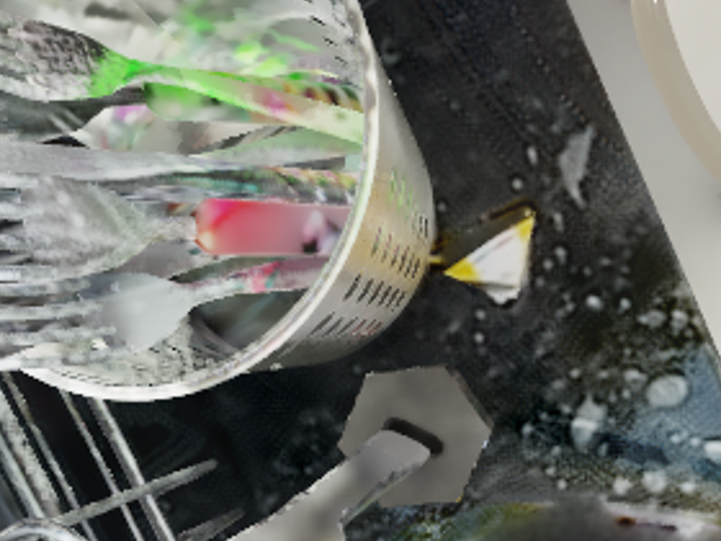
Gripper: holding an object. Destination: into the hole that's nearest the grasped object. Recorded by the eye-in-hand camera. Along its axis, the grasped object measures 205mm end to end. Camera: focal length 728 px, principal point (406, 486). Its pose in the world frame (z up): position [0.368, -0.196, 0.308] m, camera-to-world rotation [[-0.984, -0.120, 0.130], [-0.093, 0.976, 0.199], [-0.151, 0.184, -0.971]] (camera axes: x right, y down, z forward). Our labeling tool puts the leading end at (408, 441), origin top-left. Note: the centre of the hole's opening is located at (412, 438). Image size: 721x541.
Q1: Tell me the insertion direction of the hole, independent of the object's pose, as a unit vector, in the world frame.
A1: [0.00, 0.00, -1.00]
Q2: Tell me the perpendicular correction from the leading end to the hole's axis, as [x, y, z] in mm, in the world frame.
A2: [1.1, 1.5, 0.0]
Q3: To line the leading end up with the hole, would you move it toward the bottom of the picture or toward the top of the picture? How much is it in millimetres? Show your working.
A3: Leading end at (408, 441), hole at (412, 438)
Gap along the axis ≈ 18.4 mm
Pushed straight in, it lands at (416, 434)
Its miss has a component of 3.7 px toward the top of the picture
Scale that way ≈ 2.77 px/mm
Offset = 3.7 / 2.77 = 1.3 mm
So: 1.3 mm down
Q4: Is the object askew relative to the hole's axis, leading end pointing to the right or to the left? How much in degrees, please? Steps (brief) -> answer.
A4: Leading end at (408, 441)
50 mm back along its center line: (379, 466)
If it were straight, that would be at (380, 464)
The difference has a component of 1.3 px to the left
At about 3.66 px/mm, that's 1.3 / 3.66 = 0.4 mm
Its rear end leans asin(0.4 / 50) = 0° that way
So: 0°
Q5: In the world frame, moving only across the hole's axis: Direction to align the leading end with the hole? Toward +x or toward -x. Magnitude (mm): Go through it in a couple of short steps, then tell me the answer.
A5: Move to the right ≈ -1.3 mm, along [-1.00, -0.09, 0.00]
Move toward the bottom of the picture ≈ 1.4 mm, along [-0.09, 1.00, 0.00]
x: -1.3 × -1.0 + 1.4 × -0.09 = 1.2 mm
So: 1.2 mm +x
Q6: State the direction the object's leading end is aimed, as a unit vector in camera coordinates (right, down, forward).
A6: [0.16, -0.20, 0.97]
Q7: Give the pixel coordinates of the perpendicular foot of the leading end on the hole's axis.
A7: (404, 445)
